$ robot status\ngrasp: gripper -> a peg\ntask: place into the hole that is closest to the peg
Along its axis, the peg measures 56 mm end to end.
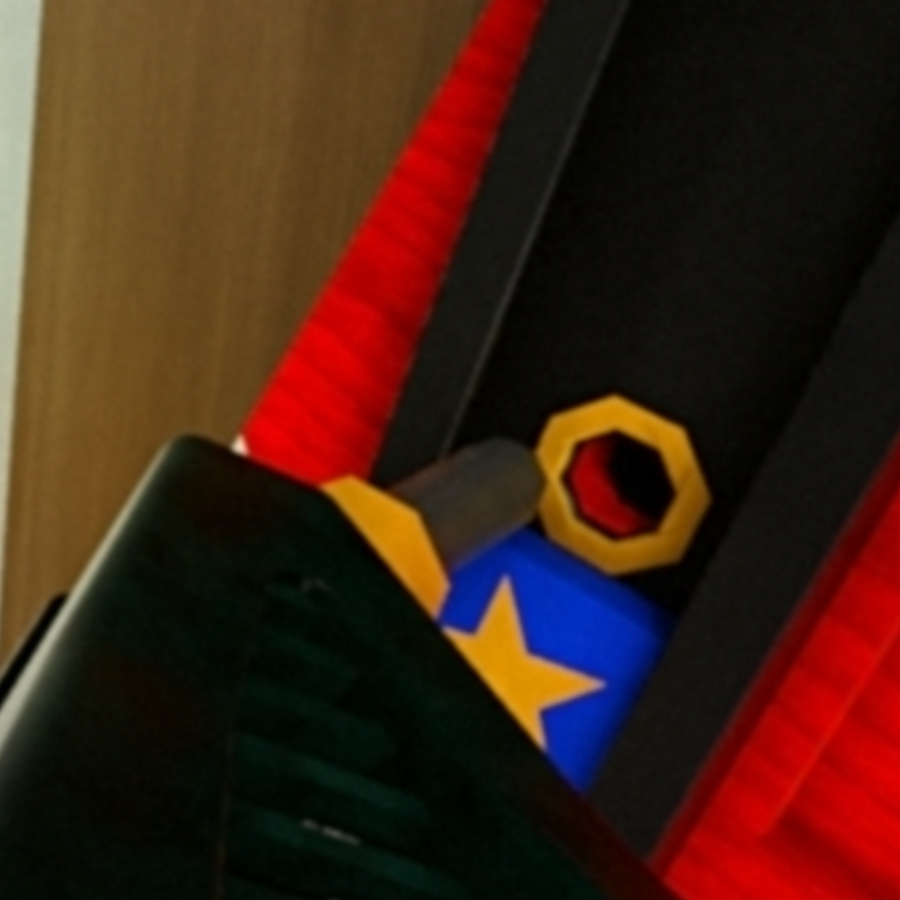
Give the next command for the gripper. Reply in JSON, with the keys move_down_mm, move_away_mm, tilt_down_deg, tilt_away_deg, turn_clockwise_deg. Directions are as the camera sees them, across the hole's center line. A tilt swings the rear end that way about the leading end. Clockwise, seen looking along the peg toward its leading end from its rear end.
{"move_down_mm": 4.4, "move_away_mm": -4.6, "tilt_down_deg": -8, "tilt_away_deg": 1, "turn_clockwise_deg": 0}

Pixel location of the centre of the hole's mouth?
x=612, y=486

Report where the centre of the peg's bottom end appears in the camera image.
x=512, y=474

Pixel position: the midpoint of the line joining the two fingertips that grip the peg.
x=180, y=553

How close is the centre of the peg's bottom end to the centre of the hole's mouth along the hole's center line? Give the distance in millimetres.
10 mm

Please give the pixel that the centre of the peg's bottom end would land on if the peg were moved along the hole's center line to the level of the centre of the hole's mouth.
x=558, y=460
